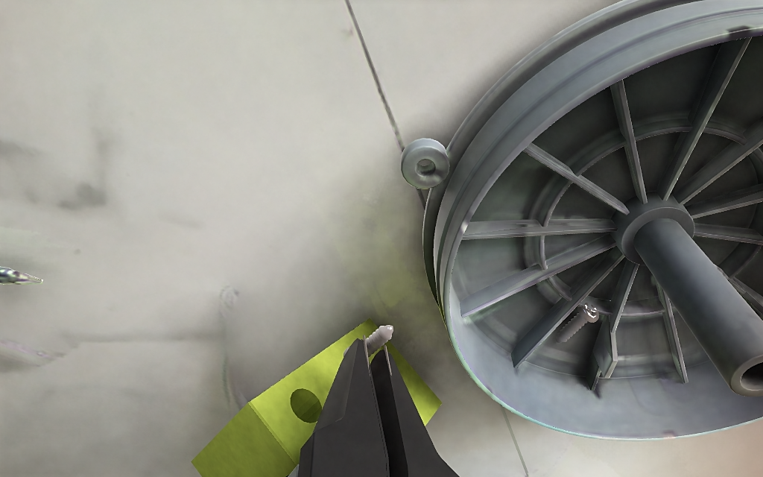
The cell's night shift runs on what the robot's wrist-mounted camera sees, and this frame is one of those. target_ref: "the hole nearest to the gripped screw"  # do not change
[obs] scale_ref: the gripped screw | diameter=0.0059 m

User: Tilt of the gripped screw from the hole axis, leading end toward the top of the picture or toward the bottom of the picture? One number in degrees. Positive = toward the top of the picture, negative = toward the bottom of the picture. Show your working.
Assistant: Leading end at [352, 361]
10 mm back along its center line: [378, 338]
If it were straight, that would be at [378, 336]
The difference has a component of 1.1 px toward the bottom of the picture
At about 4.7 px/mm, that's 1.1 / 4.7 = 0.2 mm
Its back end leans asin(0.2 / 10) = 1° that way, so its leading end points toward the top of the picture
=> 1
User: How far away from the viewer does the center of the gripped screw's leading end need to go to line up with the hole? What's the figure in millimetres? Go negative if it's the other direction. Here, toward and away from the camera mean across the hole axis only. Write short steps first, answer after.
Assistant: Leading end at [352, 361], hole at [306, 405]
Gap along the axis ≈ 13.6 mm
Pushed straight in, it lands at [318, 392]
Its miss has a component of 17.5 px away from the viewer
Scale that way ≈ 3.16 px/mm
Offset = 17.5 / 3.16 = 5.5 mm
=> -5.5
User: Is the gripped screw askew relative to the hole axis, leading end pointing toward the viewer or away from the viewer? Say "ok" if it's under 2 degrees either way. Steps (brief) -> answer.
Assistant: If it were straight, the gripped screw would be seen about 51° from end-on
It's seen about 47° from end-on
Its back end leans 51 - 47 = 4° toward the viewer, so its leading end points away from the viewer
=> away
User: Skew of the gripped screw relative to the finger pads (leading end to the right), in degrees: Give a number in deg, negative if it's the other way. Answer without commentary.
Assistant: -5
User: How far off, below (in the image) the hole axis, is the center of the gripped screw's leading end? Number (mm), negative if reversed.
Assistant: -0.2
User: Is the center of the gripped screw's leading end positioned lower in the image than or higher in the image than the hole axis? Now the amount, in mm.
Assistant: higher, 0.2 mm
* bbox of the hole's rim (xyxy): [290, 388, 322, 423]
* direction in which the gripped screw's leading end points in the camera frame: [-0.59, 0.61, 0.53]
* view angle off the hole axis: 45 degrees
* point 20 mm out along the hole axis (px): [357, 357]
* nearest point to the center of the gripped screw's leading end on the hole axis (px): [340, 373]
